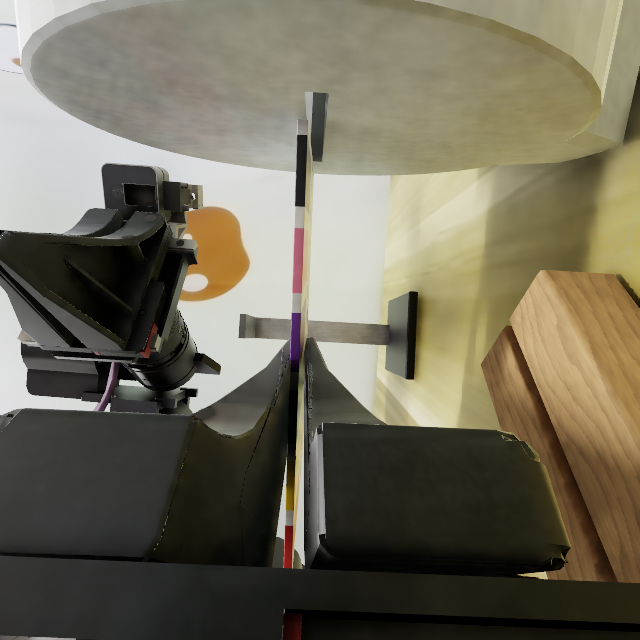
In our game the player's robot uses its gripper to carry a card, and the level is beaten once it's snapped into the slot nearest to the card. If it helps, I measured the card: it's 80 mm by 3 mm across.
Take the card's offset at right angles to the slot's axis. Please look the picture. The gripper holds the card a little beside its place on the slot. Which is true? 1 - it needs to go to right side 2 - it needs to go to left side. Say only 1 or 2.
1
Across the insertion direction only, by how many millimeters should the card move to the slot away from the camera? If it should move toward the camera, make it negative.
-17.2 mm
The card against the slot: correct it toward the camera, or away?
toward the camera
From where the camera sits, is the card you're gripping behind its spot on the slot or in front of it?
Behind
